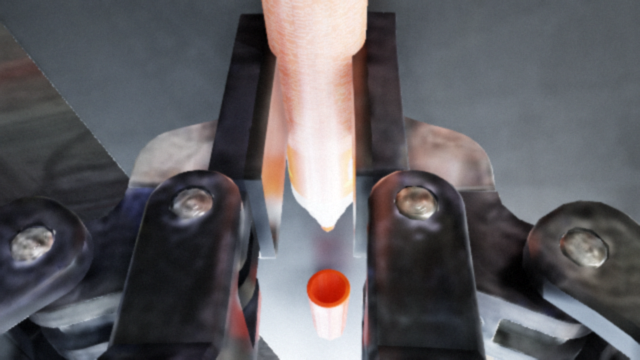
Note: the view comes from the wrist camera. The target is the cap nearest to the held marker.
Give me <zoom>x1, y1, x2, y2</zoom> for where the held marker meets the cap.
<zoom>210, 100, 470, 360</zoom>
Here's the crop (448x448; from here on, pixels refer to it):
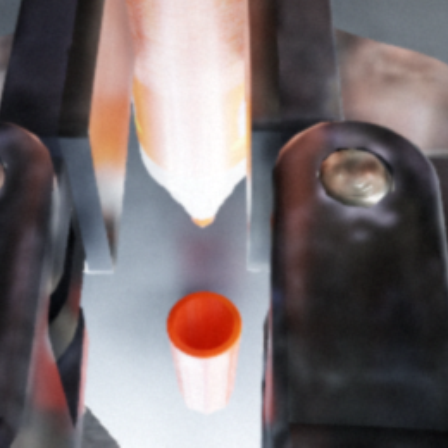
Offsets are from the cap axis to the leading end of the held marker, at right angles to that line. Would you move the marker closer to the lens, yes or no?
No
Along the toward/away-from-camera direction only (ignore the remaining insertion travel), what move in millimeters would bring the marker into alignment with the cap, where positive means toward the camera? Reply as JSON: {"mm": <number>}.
{"mm": -5}
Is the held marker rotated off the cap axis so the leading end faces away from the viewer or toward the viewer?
away
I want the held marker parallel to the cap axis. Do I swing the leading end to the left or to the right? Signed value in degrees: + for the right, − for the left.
-1
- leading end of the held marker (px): [203, 223]
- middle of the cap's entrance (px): [204, 323]
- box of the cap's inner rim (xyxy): [174, 297, 233, 350]
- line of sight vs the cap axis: 30°
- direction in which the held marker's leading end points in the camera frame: [0.04, 0.50, 0.87]
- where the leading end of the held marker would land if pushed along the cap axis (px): [206, 345]
